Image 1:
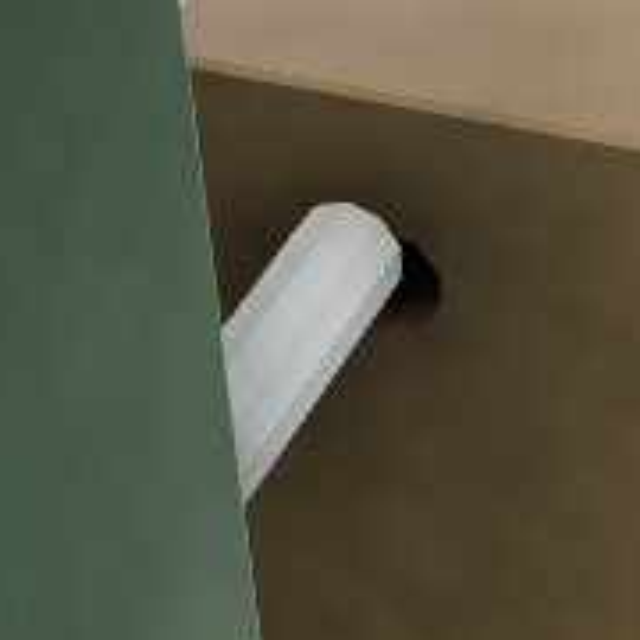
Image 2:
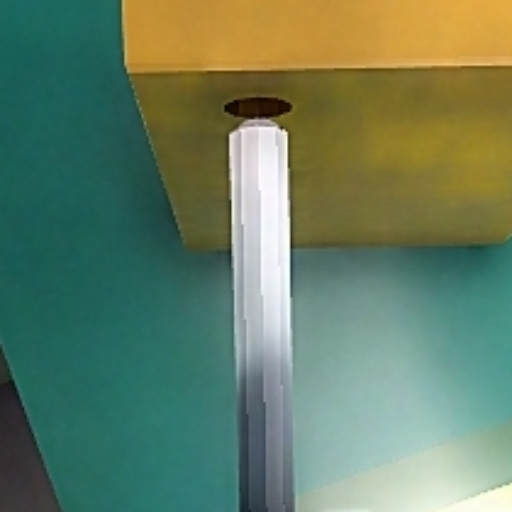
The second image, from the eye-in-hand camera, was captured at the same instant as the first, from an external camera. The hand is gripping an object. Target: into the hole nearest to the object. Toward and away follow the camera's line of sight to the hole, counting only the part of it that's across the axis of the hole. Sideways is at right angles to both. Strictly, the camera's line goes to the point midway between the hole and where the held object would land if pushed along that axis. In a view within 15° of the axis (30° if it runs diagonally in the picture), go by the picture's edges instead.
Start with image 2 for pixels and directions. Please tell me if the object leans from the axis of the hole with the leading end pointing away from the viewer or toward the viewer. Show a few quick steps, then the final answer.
If it were straight, the object would be seen about 75° from end-on
It's seen about 70° from end-on
Its tail end leans 75 - 70 = 5° toward the viewer, so its leading end points away from the viewer
So: Away
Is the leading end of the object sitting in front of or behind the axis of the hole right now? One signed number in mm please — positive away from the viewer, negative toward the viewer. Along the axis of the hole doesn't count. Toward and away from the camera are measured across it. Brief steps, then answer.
Image 2: leading end at x=258, y=125, hole at x=258, y=108
Image 1: leading end at x=357, y=241, hole at x=381, y=280
Let g be the gap along the axis, d the offset away from image 2's camera, and s the offset to the right in image 2
s ≈ 0.0 mm
In image 2 it looks 1.4 mm out along the axis: 0.97 g + 0.26 d = 1.4
In image 1 it looks -2.0 mm across the axis (right is positive): 0.46 d + 0.89 s = -2.0
Solving: g = 2.6 mm, d = -4.3 mm
So: -4.3
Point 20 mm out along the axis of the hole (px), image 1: x=224, y=540
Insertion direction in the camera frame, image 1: [0.35, -0.72, 0.60]
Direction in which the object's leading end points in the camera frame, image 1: [0.35, -0.66, 0.67]
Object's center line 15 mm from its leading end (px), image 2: x=262, y=301
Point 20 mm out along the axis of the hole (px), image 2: x=262, y=338
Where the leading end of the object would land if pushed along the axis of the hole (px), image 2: x=257, y=93
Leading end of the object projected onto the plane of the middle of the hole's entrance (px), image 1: x=376, y=210
